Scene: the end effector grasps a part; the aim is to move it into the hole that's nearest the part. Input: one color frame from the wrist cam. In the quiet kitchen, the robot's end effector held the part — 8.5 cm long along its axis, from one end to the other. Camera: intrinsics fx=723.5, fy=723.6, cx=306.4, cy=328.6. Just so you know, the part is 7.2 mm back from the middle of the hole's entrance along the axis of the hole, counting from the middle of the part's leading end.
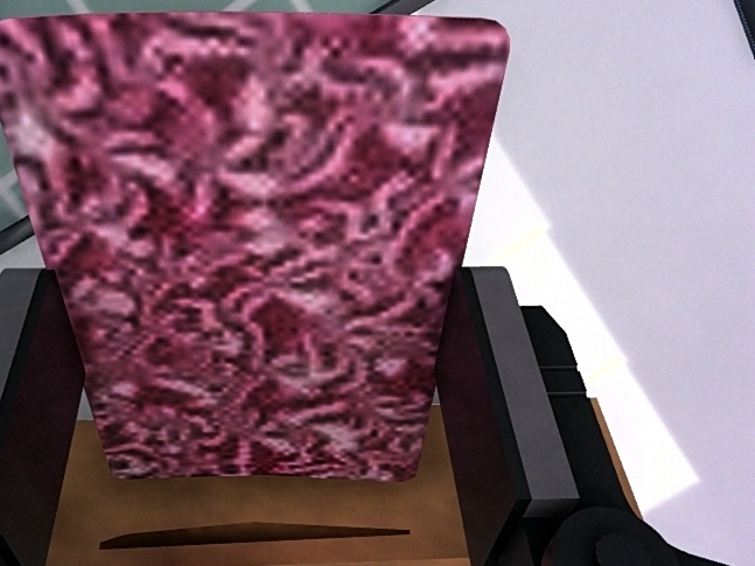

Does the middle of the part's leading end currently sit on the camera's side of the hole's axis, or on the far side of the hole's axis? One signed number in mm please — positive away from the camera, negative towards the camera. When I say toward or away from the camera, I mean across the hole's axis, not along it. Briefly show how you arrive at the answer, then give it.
Leading end at [265, 478], hole at [254, 531]
Gap along the axis ≈ 7.2 mm
Pushed straight in, it lands at [268, 498]
Its miss has a component of 29.3 px away from the camera
Scale that way ≈ 4.62 px/mm
Offset = 29.3 / 4.62 = 6.3 mm
=> 6.3
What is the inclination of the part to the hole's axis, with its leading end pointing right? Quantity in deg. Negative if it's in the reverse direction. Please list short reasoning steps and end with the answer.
Leading end at [265, 478]
50 mm back along its center line: [258, 274]
If it were straight, that would be at [231, 275]
The difference has a component of 26.3 px right
At about 7.26 px/mm, that's 26.3 / 7.26 = 3.6 mm
Its tail end leans asin(3.6 / 50) = 4° that way, so its leading end points left
=> -4
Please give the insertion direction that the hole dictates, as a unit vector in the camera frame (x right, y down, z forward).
[0.05, 0.70, 0.71]
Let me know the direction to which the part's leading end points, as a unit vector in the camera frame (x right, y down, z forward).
[-0.02, 0.71, 0.71]
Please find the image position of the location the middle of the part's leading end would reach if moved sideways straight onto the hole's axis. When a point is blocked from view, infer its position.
[250, 511]
